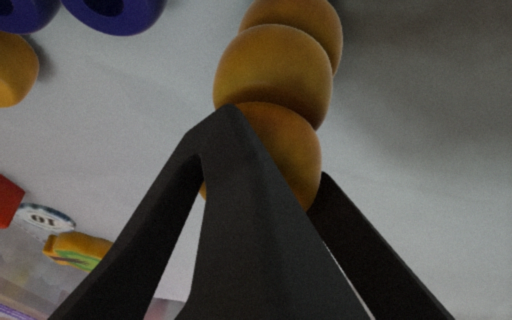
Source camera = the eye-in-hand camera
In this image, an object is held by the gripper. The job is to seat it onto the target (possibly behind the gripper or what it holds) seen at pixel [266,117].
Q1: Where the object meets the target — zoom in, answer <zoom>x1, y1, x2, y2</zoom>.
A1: <zoom>200, 50, 390, 240</zoom>
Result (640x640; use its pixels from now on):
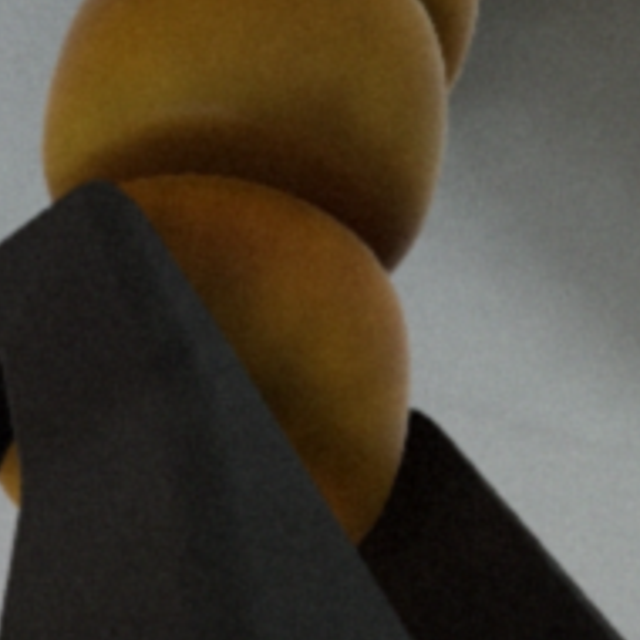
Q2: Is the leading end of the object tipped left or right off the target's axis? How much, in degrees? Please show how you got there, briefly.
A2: Leading end at [220, 285]
10 mm back along its center line: [196, 398]
If it were straight, that would be at [196, 403]
The difference has a component of 1.6 px left
At about 14.59 px/mm, that's 1.6 / 14.59 = 0.1 mm
Its tail end leans asin(0.1 / 10) = 1° that way, so its leading end points right
Answer: 1° right
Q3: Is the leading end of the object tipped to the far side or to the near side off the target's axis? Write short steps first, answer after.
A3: If it were straight, the object would be seen about 56° from end-on
It's seen about 52° from end-on
Its tail end leans 56 - 52 = 4° to the near side, so its leading end points to the far side
Answer: far side
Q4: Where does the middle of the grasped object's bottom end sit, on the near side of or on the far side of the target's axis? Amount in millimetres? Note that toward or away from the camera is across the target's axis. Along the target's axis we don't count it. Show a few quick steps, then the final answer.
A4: Leading end at [220, 285], target at [224, 227]
Gap along the axis ≈ 1.1 mm
Pushed straight on, it lands at [223, 273]
Its miss has a component of 45.0 px to the far side
Scale that way ≈ 8.25 px/mm
Offset = 45.0 / 8.25 = 5.5 mm
Answer: 5.5 mm to the far side
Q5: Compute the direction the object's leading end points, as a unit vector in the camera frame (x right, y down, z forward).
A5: [0.18, -0.80, 0.57]
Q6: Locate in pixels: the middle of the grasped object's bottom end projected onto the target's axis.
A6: [221, 240]
